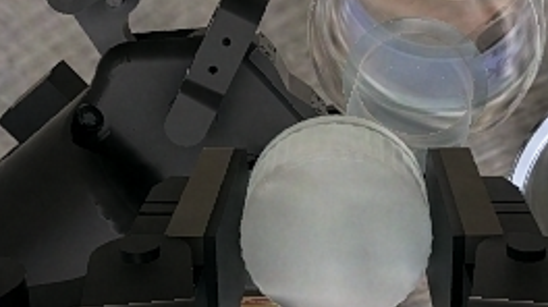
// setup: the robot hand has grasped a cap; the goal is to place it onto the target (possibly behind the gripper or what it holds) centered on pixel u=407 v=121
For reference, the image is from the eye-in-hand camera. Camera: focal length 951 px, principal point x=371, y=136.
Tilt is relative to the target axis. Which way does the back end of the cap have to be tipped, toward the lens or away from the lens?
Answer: Away from the lens

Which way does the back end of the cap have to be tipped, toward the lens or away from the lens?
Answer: Away from the lens

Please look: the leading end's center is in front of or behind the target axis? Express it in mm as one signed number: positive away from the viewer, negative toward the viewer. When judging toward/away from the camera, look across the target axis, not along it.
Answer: -0.7

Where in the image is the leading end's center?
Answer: x=337, y=201

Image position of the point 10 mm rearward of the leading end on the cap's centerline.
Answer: x=335, y=226

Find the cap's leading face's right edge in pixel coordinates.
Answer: x=425, y=218

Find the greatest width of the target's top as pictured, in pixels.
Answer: 125

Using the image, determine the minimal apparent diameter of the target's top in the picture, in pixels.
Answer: 108

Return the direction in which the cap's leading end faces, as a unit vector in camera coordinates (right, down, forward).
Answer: [-0.01, -0.33, 0.94]

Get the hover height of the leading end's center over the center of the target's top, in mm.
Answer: 33.8

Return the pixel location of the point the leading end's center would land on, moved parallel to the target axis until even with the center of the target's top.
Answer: x=363, y=108

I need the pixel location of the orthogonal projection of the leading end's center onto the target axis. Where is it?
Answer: x=389, y=216

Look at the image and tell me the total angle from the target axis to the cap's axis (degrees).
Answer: 12.8
